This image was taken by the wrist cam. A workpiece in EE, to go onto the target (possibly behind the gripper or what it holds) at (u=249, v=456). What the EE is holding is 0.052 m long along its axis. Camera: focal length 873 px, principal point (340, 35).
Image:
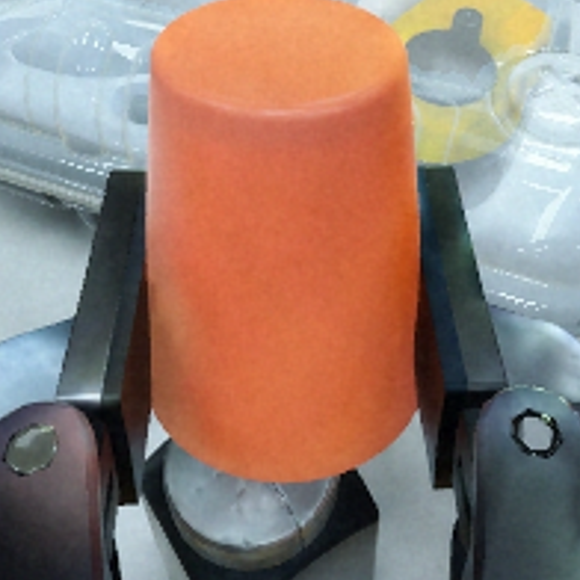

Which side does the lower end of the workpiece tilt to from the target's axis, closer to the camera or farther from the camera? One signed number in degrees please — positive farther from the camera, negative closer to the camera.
-14

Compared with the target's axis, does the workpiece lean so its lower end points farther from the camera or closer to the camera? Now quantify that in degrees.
closer, 14°

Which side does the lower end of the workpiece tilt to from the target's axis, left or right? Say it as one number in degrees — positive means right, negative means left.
-3

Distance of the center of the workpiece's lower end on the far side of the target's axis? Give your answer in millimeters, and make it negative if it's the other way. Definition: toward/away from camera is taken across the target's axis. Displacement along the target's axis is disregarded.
-2

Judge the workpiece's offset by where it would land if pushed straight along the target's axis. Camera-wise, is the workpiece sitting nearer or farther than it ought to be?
nearer

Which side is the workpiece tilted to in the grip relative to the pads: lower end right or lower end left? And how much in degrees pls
right, 1°
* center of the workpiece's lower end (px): (286, 358)
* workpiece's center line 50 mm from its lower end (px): (279, 57)
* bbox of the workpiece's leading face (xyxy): [144, 260, 426, 487]
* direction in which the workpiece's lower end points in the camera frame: [-0.01, 0.88, 0.47]
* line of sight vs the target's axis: 23°
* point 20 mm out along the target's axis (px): (241, 403)
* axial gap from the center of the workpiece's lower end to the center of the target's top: 37 mm
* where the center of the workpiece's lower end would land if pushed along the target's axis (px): (293, 464)
